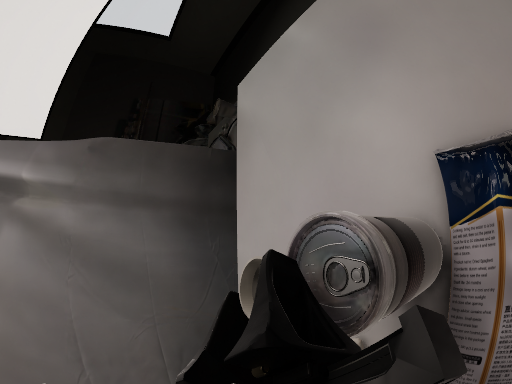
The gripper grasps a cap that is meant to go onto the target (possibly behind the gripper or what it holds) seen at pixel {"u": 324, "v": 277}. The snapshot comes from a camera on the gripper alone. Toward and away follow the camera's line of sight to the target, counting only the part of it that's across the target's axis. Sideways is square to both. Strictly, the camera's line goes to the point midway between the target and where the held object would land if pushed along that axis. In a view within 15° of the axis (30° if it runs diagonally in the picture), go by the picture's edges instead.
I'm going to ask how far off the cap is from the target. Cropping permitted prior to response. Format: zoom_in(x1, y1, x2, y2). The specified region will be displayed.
zoom_in(210, 124, 470, 384)
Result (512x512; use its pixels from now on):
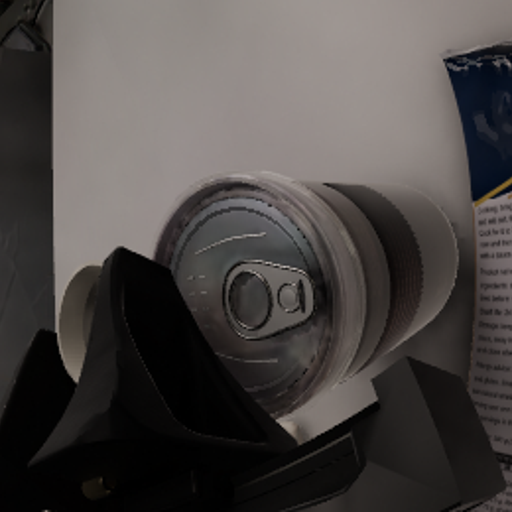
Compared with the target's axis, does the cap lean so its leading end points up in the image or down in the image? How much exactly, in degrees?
down, 7 deg
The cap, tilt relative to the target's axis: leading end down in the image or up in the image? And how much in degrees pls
down, 7 deg
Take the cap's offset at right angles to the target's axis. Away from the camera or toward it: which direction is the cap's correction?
Toward the camera.
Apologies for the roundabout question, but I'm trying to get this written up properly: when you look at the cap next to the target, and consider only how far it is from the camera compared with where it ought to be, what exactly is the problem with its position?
It's too far from the camera
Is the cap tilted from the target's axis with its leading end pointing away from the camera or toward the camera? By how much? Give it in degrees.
away, 6 deg
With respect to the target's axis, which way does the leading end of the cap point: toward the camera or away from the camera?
away
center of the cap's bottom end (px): [119, 325]
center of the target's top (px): [225, 302]
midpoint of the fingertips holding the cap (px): [98, 298]
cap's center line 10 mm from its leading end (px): [93, 325]
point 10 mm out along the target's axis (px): [199, 307]
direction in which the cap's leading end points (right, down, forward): [0.81, 0.25, 0.53]
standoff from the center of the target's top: 14.0 mm
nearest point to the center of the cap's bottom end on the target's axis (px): [188, 309]
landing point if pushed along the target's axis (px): [154, 319]
